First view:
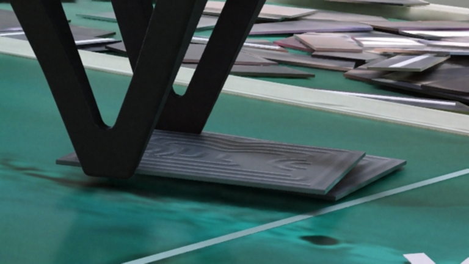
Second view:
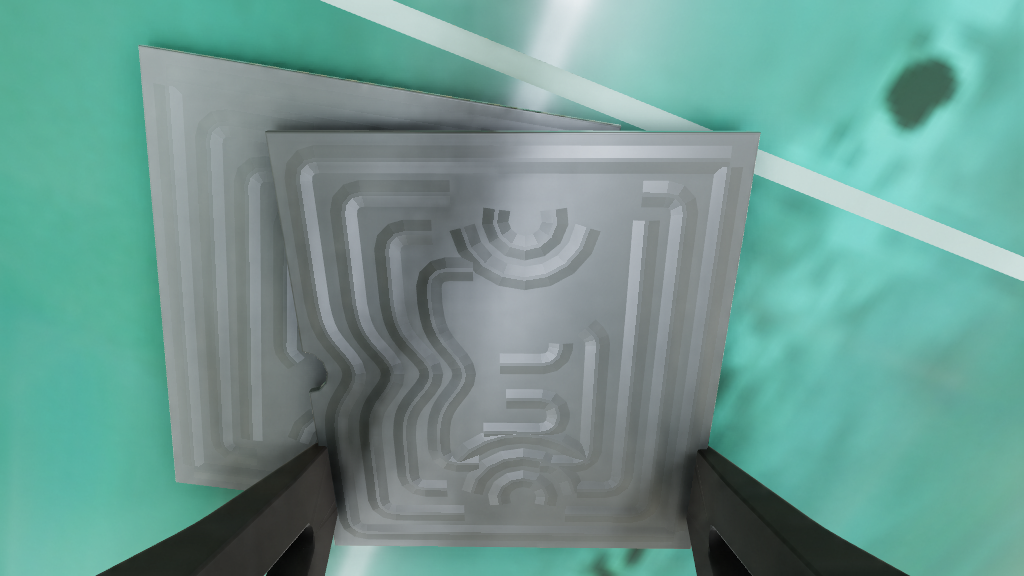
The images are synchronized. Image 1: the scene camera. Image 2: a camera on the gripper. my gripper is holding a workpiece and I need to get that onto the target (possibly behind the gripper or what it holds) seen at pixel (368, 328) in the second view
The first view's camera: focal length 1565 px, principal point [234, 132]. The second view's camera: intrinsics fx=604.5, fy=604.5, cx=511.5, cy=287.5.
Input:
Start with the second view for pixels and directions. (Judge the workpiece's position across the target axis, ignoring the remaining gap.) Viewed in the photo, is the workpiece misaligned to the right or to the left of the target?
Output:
Right
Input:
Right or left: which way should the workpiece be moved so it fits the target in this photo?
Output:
left
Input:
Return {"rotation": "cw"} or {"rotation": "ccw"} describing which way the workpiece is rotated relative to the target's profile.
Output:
{"rotation": "ccw"}
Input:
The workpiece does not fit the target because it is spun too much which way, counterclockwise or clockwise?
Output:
counterclockwise
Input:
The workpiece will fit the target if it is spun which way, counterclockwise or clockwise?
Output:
clockwise
